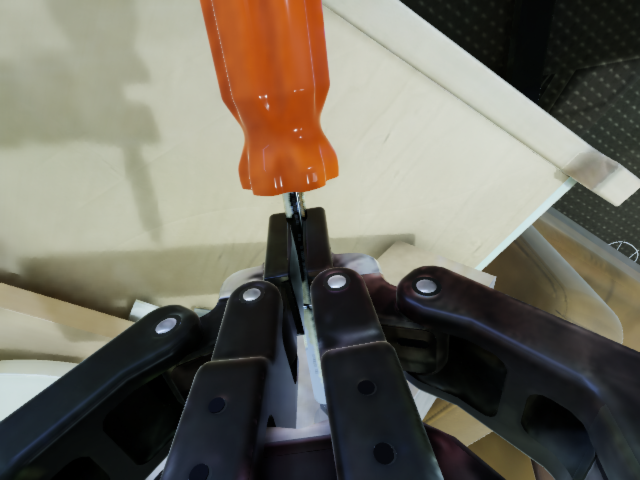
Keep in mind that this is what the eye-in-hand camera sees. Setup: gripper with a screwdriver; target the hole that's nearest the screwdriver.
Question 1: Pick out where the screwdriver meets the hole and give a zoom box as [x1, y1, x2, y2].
[290, 380, 390, 480]
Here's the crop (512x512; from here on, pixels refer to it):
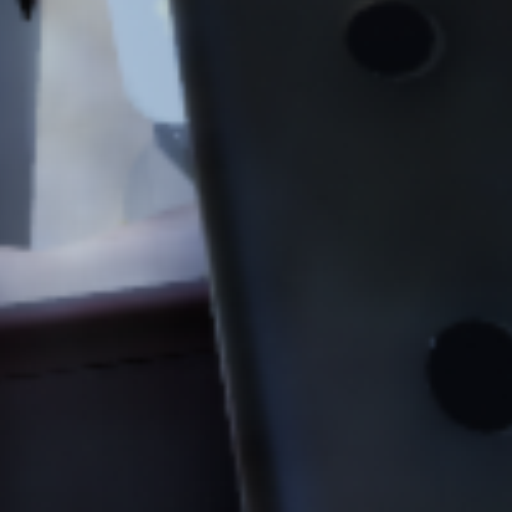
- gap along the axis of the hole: 4.2 mm
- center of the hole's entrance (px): (203,196)
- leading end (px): (199,182)
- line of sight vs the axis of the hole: 27 degrees
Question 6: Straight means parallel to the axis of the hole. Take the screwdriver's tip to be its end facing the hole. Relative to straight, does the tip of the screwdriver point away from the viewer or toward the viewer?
toward
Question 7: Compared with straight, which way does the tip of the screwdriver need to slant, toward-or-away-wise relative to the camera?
Away from the camera
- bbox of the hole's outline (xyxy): [123, 119, 283, 279]
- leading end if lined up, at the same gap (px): (198,171)
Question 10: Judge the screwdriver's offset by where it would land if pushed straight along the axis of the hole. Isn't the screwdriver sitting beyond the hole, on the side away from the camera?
No
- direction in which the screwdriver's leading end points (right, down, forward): [0.12, 0.89, 0.43]
